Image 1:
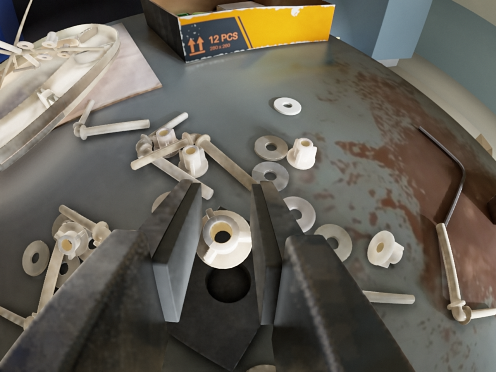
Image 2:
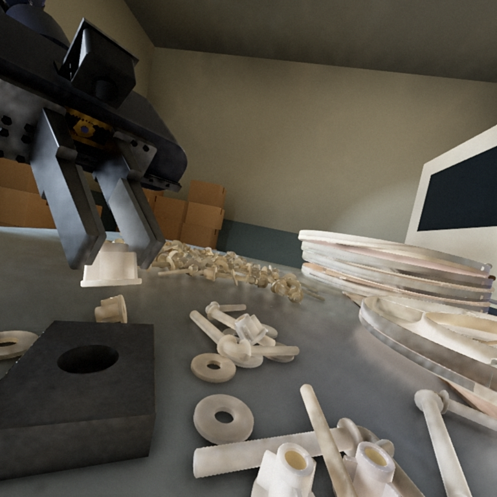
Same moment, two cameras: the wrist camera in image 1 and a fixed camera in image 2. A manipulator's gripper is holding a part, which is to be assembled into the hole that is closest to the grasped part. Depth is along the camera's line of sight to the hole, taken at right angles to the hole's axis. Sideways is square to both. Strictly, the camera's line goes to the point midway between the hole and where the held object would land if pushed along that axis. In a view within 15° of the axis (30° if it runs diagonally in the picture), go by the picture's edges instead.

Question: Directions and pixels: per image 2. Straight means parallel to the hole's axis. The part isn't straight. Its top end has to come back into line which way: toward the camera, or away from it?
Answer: toward
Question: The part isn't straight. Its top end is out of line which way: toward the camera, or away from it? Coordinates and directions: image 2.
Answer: away
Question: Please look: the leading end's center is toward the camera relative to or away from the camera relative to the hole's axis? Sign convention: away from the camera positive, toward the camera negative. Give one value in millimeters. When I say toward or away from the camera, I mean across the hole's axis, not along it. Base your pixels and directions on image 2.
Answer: -6
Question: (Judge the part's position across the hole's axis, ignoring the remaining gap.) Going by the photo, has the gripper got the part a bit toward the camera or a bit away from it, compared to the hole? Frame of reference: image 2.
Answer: A bit toward the camera, 6 mm.
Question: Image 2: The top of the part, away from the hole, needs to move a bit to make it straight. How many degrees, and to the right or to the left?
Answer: 7.5° to the right
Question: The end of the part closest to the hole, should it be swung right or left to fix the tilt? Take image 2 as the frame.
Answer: It should be swung left.
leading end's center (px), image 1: (223, 239)
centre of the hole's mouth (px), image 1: (228, 280)
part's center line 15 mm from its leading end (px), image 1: (221, 234)
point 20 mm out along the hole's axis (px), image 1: (227, 269)
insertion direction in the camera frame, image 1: [-0.05, 0.60, 0.80]
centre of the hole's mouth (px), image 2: (89, 357)
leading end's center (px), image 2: (112, 285)
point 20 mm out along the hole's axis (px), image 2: (96, 317)
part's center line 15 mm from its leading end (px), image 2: (113, 251)
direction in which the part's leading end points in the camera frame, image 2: [0.04, 0.99, -0.10]
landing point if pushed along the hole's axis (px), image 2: (99, 364)
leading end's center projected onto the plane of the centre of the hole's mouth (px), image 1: (225, 267)
